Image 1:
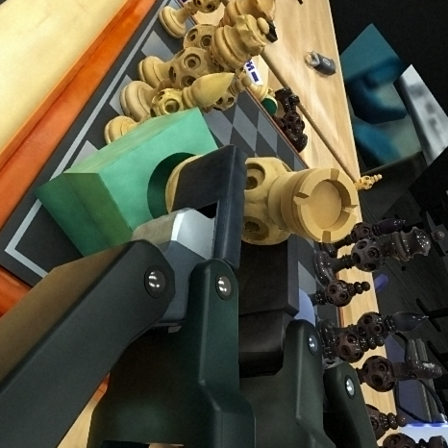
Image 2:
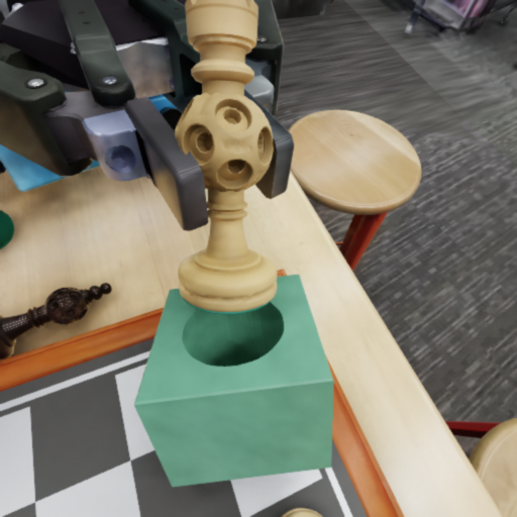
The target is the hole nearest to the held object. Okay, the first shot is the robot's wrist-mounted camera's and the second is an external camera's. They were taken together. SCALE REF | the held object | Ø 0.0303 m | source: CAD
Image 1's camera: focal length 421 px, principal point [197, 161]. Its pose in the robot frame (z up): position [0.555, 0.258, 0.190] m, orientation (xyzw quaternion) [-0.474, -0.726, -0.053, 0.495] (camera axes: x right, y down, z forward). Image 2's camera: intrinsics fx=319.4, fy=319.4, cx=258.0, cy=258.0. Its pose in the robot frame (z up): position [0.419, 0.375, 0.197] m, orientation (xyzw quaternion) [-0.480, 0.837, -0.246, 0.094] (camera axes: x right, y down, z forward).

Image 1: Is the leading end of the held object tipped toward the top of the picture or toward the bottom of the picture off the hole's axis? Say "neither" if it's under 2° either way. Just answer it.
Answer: neither
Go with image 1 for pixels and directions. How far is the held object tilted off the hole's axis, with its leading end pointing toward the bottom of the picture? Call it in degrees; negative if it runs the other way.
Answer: 1
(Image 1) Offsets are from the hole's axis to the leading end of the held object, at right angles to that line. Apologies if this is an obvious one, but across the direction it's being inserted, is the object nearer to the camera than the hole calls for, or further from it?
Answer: nearer
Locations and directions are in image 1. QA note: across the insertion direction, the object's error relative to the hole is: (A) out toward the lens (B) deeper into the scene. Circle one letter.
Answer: A
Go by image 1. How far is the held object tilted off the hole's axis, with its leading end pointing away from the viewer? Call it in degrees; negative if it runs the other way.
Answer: 11
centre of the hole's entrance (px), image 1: [183, 193]
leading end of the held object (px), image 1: [200, 194]
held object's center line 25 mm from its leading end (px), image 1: [230, 196]
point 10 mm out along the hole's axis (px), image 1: [197, 194]
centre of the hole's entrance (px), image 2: [233, 326]
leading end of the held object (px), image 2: [229, 291]
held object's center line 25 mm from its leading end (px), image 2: [227, 213]
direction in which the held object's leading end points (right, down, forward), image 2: [-0.02, 0.93, 0.36]
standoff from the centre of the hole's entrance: 13.9 mm
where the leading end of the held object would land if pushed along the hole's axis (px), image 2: [235, 324]
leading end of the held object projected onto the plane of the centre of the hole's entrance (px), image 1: [182, 193]
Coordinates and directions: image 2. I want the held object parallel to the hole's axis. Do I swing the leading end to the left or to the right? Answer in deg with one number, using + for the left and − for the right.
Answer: -8
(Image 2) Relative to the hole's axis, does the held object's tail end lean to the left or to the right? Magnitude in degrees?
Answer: right, 8°
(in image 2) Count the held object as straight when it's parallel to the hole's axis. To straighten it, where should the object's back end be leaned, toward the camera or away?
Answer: It should be leaned toward the camera.
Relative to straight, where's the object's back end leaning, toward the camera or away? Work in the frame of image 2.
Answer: It's leaning away from the camera.
